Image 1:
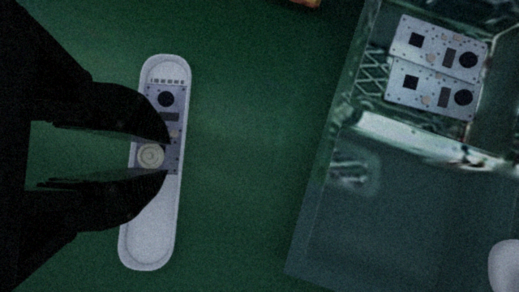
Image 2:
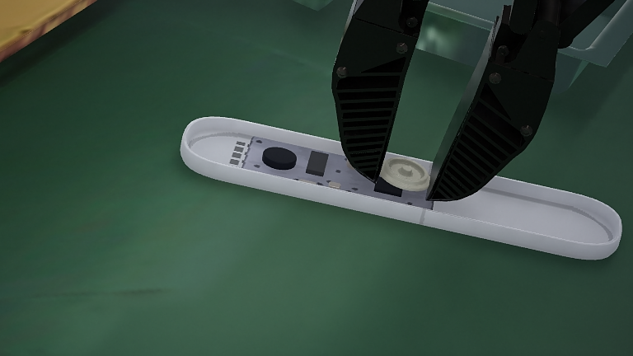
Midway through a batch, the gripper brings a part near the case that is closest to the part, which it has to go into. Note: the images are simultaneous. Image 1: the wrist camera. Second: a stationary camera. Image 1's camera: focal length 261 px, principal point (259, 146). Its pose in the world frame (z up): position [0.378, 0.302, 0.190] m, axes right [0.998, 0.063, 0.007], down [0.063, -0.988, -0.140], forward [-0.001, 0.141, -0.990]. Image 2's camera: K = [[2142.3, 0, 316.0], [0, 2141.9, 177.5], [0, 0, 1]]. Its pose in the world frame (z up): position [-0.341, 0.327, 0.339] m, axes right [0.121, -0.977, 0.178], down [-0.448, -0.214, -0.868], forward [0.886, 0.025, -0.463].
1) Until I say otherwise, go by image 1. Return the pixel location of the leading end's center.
(151, 155)
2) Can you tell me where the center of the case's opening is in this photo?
(155, 156)
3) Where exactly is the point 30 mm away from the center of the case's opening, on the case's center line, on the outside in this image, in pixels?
(135, 151)
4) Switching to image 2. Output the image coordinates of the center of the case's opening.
(402, 180)
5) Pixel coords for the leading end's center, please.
(404, 176)
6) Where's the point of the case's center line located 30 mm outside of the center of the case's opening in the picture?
(420, 101)
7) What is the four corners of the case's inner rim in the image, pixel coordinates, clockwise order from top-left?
(198, 112), (616, 204), (616, 250), (180, 155)
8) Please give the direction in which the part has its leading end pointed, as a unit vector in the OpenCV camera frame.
[-0.27, 0.83, 0.48]
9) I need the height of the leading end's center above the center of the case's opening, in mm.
2.6 mm
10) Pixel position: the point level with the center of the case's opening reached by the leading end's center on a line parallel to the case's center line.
(402, 183)
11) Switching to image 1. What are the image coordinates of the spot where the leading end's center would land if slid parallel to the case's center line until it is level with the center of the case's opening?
(152, 156)
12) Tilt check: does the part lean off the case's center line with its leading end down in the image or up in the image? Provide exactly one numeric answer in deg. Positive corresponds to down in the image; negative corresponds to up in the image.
-6
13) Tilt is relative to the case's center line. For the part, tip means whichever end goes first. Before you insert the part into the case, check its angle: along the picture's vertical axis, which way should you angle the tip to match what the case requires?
Down
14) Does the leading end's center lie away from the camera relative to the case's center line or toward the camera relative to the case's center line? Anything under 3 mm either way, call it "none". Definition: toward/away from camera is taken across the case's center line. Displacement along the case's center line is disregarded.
none
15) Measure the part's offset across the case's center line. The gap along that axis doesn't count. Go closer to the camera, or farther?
Closer.
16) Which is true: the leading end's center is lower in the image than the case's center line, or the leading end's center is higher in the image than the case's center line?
Lower
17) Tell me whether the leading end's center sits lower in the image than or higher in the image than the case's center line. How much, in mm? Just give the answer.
Lower, 0.6 mm
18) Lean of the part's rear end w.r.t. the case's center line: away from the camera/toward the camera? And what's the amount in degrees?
0°
